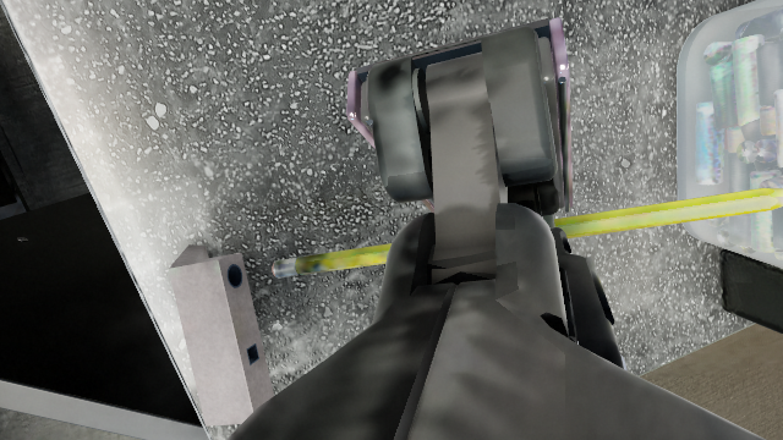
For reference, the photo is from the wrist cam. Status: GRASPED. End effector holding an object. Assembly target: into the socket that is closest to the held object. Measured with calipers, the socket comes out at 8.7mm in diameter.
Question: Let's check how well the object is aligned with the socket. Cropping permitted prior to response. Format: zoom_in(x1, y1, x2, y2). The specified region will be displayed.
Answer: zoom_in(200, 220, 350, 370)
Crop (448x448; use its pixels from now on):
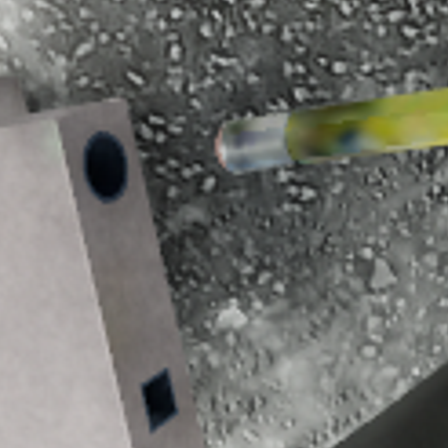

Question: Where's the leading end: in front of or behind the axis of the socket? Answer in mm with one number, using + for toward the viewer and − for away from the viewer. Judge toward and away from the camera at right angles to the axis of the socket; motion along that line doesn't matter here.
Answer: -5
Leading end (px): (226, 150)
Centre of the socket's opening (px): (106, 167)
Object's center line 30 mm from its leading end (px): (420, 123)
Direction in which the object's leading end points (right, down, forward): [-0.95, 0.15, 0.26]

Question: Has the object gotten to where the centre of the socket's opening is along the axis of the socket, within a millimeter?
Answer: No
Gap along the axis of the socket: 16 mm
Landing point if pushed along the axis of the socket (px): (130, 166)
